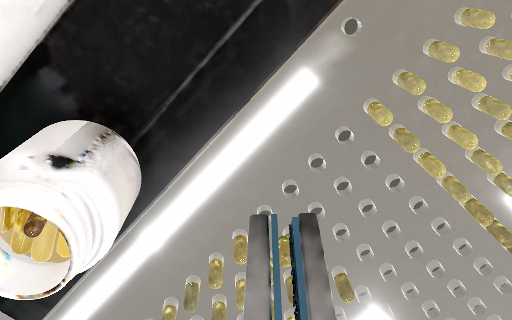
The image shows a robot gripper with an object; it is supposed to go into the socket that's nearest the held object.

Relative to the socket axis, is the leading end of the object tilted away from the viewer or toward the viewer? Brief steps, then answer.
Leading end at (283, 241)
10 mm back along its center line: (283, 251)
If it were straight, that would be at (286, 255)
The difference has a component of 4.7 px toward the viewer
At about 2.48 px/mm, that's 4.7 / 2.48 = 1.9 mm
Its tail end leans asin(1.9 / 10) = 11° that way, so its leading end points away from the viewer
Answer: Away
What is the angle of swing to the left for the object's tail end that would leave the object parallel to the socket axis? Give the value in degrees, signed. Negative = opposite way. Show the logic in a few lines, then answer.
Leading end at (283, 241)
10 mm back along its center line: (283, 251)
If it were straight, that would be at (286, 255)
The difference has a component of 1.4 px to the left
At about 2.89 px/mm, that's 1.4 / 2.89 = 0.5 mm
Its tail end leans asin(0.5 / 10) = 3° that way, so its leading end points to the right
Answer: -3
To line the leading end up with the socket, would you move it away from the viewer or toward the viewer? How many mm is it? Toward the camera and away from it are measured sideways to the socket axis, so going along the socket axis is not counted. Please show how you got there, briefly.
Leading end at (283, 241), socket at (265, 217)
Gap along the axis ≈ 22.9 mm
Pushed straight in, it lands at (277, 212)
Its miss has a component of 2.6 px toward the viewer
Scale that way ≈ 2.16 px/mm
Offset = 2.6 / 2.16 = 1.2 mm
Answer: Away, 1.2 mm
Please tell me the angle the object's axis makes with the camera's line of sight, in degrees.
20°
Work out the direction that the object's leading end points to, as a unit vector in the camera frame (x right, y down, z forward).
[0.03, -0.18, 0.98]
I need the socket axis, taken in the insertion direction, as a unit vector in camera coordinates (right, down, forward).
[-0.05, -0.35, 0.93]
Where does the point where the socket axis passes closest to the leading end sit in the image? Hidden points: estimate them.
(269, 246)
